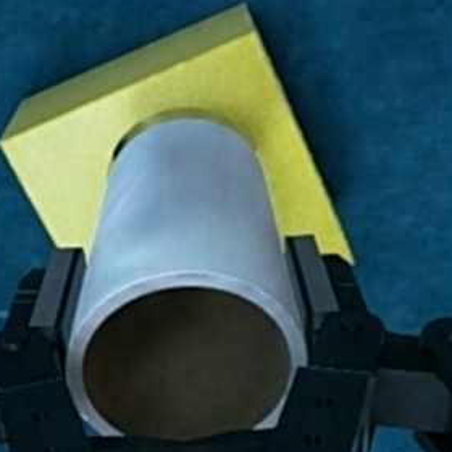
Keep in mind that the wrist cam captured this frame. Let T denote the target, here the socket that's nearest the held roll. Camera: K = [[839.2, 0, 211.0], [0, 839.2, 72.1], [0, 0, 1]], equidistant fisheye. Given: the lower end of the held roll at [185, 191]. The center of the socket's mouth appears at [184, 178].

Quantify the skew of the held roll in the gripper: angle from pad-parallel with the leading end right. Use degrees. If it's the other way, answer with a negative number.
0
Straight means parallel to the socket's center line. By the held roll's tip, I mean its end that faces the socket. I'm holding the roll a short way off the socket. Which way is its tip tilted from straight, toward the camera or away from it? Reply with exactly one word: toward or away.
away
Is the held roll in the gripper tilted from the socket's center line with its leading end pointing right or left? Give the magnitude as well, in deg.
0°
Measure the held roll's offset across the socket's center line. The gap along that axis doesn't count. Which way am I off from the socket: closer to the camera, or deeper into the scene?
Closer to the camera.
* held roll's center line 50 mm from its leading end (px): [186, 268]
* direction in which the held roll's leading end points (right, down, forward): [-0.03, -0.24, 0.97]
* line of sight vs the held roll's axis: 22°
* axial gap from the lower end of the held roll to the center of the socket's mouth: 0.0299 m
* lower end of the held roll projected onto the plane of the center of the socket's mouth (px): [185, 154]
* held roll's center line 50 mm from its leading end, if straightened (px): [186, 276]
